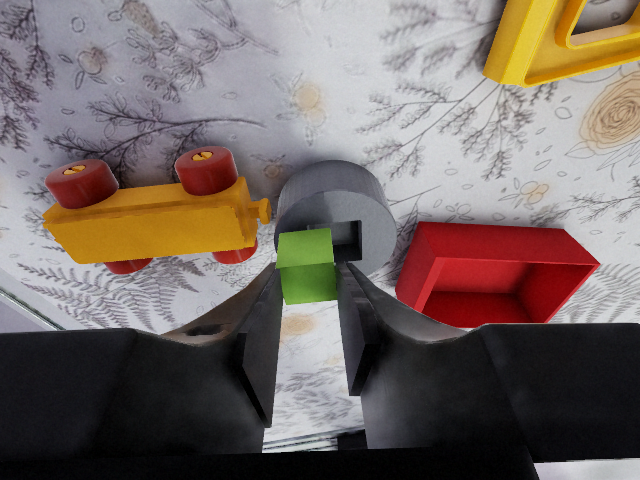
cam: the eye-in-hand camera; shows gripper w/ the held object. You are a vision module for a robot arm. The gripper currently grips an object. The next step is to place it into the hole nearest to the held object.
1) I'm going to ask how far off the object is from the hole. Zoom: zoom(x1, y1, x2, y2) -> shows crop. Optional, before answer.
zoom(190, 150, 380, 340)
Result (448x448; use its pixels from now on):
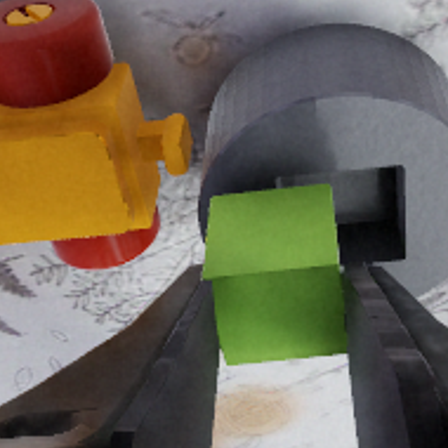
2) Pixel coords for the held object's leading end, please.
(278, 234)
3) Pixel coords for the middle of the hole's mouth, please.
(343, 220)
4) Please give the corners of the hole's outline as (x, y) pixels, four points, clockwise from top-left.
(274, 177), (404, 164), (406, 259), (289, 271)
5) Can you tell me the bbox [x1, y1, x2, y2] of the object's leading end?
[209, 181, 340, 281]
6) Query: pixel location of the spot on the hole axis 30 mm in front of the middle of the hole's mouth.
(355, 322)
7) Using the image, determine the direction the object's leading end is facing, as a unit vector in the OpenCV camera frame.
[-0.04, -0.62, 0.78]
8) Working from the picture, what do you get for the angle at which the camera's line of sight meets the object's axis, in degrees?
40.1 degrees
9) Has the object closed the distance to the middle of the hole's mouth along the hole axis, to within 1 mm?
no
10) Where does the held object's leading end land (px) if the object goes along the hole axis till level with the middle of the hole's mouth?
(278, 220)
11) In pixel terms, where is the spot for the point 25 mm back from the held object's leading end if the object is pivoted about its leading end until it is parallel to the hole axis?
(278, 320)
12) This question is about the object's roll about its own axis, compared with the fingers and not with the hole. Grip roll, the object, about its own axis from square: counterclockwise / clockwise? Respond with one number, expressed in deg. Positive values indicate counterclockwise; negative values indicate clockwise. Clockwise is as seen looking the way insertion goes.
7.0
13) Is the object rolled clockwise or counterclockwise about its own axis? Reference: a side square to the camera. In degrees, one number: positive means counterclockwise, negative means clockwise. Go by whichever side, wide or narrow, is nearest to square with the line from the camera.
7.4
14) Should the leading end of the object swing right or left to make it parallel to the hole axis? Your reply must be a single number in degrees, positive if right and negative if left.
0.2
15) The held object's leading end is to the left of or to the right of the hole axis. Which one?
left
